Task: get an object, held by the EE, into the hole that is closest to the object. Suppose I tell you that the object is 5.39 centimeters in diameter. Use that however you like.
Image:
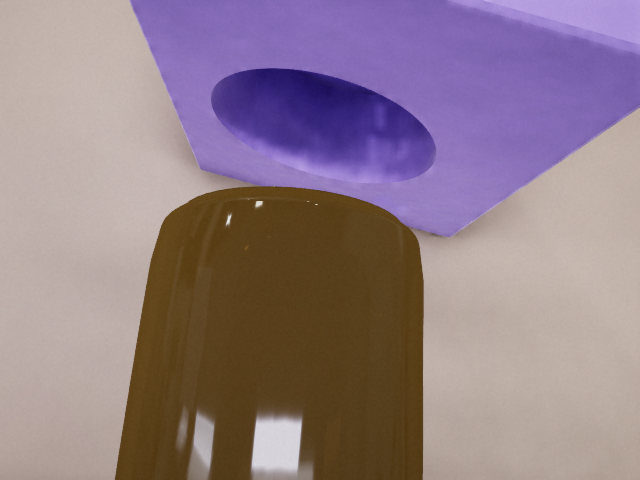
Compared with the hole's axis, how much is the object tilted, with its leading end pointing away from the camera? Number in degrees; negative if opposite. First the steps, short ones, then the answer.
If it were straight, the object would be seen about 76° from end-on
It's seen about 73° from end-on
Its back end leans 76 - 73 = 3° towards the camera, so its leading end points away from the camera
Final answer: 3

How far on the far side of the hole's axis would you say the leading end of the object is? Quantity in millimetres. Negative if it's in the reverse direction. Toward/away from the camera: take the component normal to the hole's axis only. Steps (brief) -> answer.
Leading end at [292, 228], hole at [322, 136]
Gap along the axis ≈ 27.0 mm
Pushed straight in, it lands at [324, 113]
Its miss has a component of 22.6 px towards the camera
Scale that way ≈ 1.88 px/mm
Offset = 22.6 / 1.88 = 12.0 mm
Final answer: -12.0

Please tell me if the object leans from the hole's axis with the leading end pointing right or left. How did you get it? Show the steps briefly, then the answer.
Leading end at [292, 228]
30 mm back along its center line: [280, 376]
If it were straight, that would be at [252, 372]
The difference has a component of 27.8 px right
At about 5.17 px/mm, that's 27.8 / 5.17 = 5.4 mm
Its back end leans asin(5.4 / 30) = 10° that way, so its leading end points left
Final answer: Left
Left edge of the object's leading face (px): [173, 216]
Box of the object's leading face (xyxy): [174, 182, 409, 258]
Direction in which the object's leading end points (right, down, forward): [0.07, -0.96, 0.28]
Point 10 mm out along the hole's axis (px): [311, 173]
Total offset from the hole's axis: 12.0 mm
